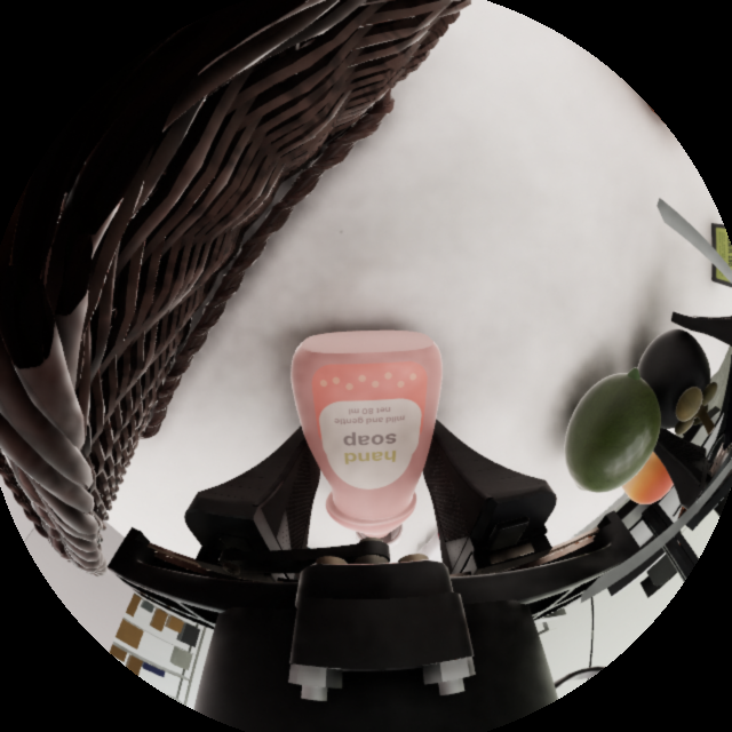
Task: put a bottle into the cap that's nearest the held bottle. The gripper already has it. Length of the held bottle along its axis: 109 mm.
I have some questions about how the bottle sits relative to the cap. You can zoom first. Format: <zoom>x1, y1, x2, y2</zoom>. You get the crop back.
<zoom>310, 450, 440, 580</zoom>
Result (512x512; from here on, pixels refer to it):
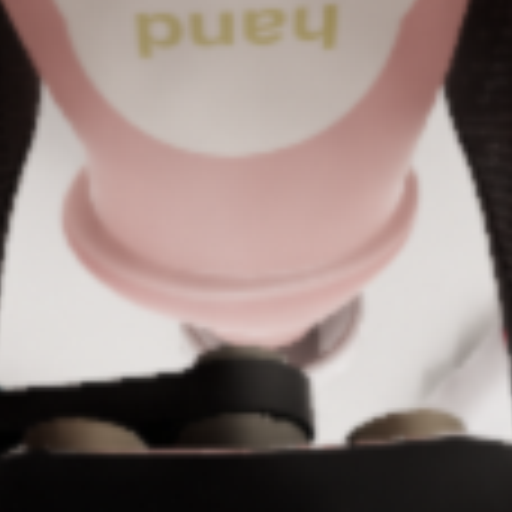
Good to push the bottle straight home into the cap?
No. Shift the bottle 1.6 mm right. Then guide it straight in.
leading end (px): (259, 295)
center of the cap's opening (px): (270, 301)
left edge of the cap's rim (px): (189, 299)
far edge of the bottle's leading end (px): (260, 246)
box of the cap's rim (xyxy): [190, 240, 350, 366]
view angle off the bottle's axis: 33°
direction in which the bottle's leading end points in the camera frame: [0.02, 0.92, 0.38]
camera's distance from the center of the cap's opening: 16.6 cm
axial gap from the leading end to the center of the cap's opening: 3.4 mm
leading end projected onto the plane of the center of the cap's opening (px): (259, 307)
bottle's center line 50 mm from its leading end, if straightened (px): (261, 60)
